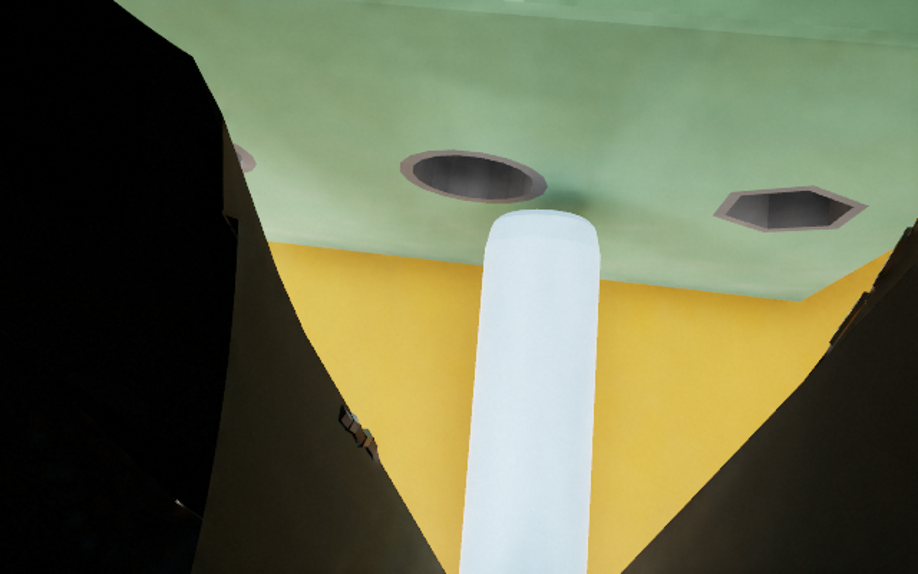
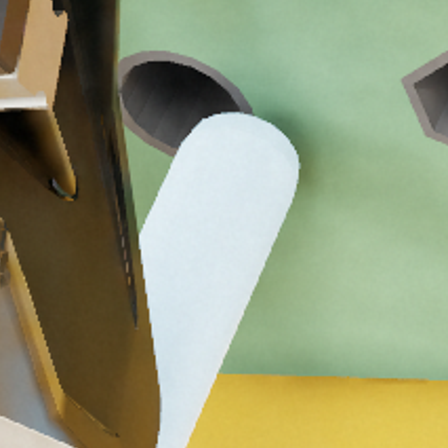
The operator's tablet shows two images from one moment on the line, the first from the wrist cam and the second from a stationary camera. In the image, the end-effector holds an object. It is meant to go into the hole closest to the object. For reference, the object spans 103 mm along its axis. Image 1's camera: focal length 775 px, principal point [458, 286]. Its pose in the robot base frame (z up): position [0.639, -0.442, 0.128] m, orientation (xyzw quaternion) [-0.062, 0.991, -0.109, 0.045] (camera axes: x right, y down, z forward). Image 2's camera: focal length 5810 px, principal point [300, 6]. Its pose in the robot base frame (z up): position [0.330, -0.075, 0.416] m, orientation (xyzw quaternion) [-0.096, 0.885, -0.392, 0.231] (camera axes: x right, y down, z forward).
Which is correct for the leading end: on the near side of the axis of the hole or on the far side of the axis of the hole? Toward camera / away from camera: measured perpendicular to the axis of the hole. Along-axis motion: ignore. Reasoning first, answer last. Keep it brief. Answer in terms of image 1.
Image 1: leading end at [544, 223], hole at [473, 178]
Image 2: leading end at [247, 147], hole at [181, 107]
Let g be the gap along the axis, d the offset away from image 1's camera, and s the offset to the right in image 1
s ≈ 9.0 mm
In image 1 it looks 4.0 mm out along the axis: 0.94 g + 0.34 d - 0.02 s = 4.0
In image 2 it looks 8.3 mm across the axis (right is positive): 0.61 d + 0.8 s = 8.3
Solving: g = 3.8 mm, d = 1.8 mm
So: far side
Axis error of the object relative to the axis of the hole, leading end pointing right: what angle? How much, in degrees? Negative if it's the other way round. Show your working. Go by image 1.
Leading end at [544, 223]
30 mm back along its center line: [528, 483]
If it were straight, that would be at [513, 482]
The difference has a component of 14.7 px right
At about 9.11 px/mm, that's 14.7 / 9.11 = 1.6 mm
Its tail end leans asin(1.6 / 30) = 3° that way, so its leading end points left
So: -3
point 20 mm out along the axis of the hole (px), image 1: [449, 346]
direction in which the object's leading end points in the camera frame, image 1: [0.08, -0.97, 0.21]
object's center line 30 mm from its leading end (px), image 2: [158, 347]
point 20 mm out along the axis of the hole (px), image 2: [112, 236]
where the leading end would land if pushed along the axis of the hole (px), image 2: [259, 124]
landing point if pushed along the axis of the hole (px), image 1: [547, 193]
